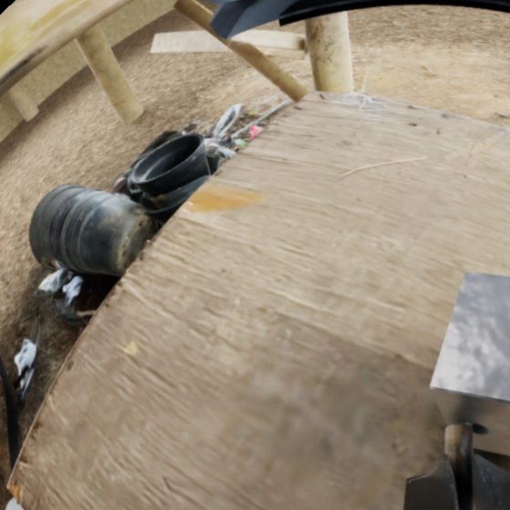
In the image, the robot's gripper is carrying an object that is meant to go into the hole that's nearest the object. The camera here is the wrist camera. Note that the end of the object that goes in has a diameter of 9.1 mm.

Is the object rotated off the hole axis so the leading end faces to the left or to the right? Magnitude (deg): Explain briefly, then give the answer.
Leading end at (458, 425)
20 mm back along its center line: (459, 485)
If it were straight, that would be at (442, 482)
The difference has a component of 16.6 px to the right
At about 3.11 px/mm, that's 16.6 / 3.11 = 5.3 mm
Its tail end leans asin(5.3 / 20) = 15° that way, so its leading end points to the left
=> 15° left
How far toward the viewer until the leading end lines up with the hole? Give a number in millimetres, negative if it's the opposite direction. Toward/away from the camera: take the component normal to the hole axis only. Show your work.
Leading end at (458, 425), hole at (475, 428)
Gap along the axis ≈ 0.8 mm
Pushed straight in, it lands at (459, 423)
Its miss has a component of 1.1 px toward the viewer
Scale that way ≈ 0.95 px/mm
Offset = 1.1 / 0.95 = 1.2 mm
=> -1.2
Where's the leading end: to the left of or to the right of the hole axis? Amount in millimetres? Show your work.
Leading end at (458, 425), hole at (475, 428)
Gap along the axis ≈ 0.8 mm
Pushed straight in, it lands at (459, 423)
Its miss has a component of 17.0 px to the left
Scale that way ≈ 2.99 px/mm
Offset = 17.0 / 2.99 = 5.7 mm
=> 5.7 mm left
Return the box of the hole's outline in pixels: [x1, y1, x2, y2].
[461, 422, 489, 434]
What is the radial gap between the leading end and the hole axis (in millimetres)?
5.8
